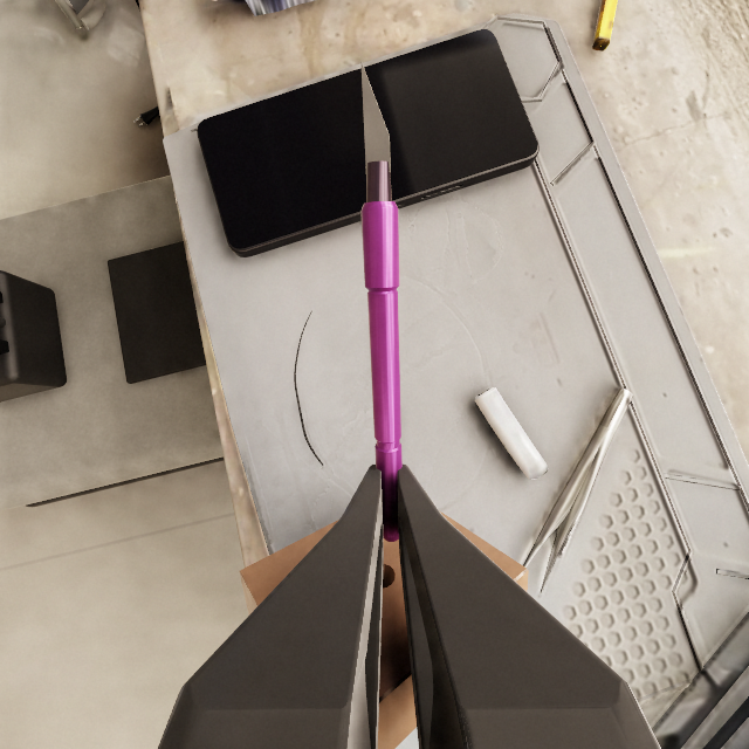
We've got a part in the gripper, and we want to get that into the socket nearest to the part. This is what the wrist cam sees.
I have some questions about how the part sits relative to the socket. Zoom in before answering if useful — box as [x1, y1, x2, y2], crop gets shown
[310, 450, 510, 650]
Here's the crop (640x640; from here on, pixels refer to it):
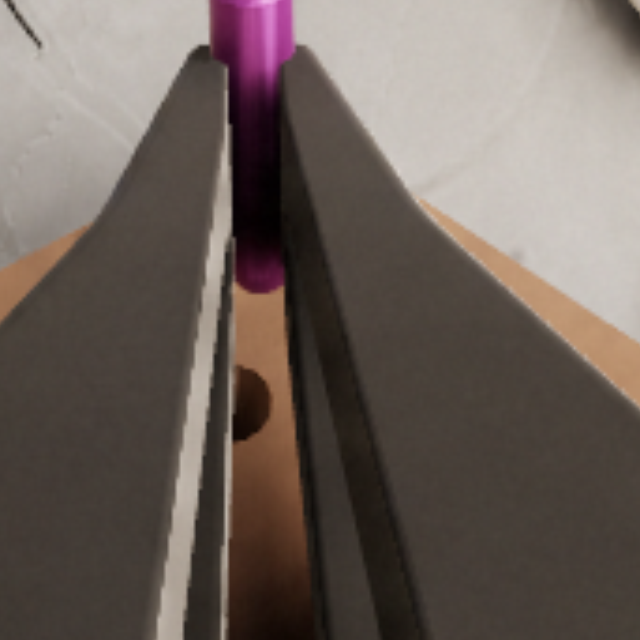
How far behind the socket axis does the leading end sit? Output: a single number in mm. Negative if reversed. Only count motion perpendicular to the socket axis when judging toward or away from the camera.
2
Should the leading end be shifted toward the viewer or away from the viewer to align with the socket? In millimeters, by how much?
Toward, 2 mm
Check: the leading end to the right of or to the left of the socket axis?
Right
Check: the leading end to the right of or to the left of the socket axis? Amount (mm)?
Right, 5 mm
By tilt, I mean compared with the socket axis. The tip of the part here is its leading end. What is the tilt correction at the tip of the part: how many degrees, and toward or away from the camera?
2° toward the camera
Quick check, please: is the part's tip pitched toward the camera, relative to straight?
No
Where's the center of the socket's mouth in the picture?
(222, 402)
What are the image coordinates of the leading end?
(260, 274)
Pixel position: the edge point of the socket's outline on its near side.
(224, 445)
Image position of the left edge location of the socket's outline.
(172, 406)
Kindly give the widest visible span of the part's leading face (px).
73 px
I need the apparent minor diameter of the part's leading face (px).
54 px
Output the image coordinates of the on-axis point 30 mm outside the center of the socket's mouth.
(202, 136)
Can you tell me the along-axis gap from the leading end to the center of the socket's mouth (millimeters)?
13 mm
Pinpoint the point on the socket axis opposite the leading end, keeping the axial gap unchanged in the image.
(214, 295)
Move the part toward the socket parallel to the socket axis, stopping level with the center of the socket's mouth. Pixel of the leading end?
(267, 379)
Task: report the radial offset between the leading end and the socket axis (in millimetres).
5 mm
